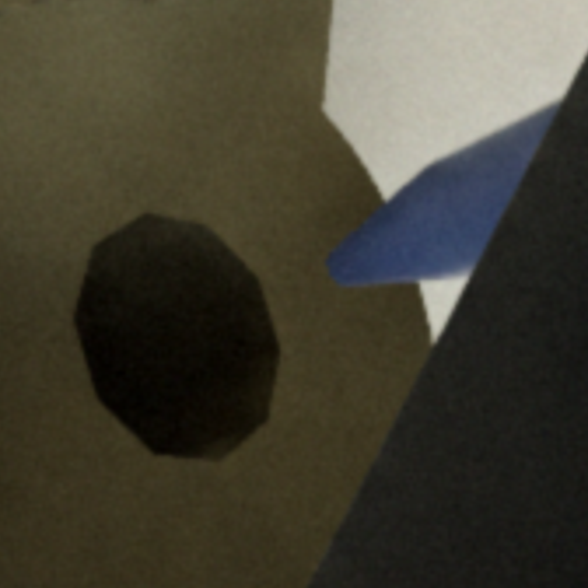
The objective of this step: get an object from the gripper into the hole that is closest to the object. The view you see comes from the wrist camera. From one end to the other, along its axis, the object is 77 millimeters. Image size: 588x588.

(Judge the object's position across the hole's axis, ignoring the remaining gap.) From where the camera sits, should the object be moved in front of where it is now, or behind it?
in front

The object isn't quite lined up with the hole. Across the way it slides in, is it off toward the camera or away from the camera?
away

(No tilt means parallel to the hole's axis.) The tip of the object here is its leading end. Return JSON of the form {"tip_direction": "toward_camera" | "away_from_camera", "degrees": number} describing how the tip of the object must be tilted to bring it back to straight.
{"tip_direction": "away_from_camera", "degrees": 4}

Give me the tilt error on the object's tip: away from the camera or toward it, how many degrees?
Toward the camera, 4°
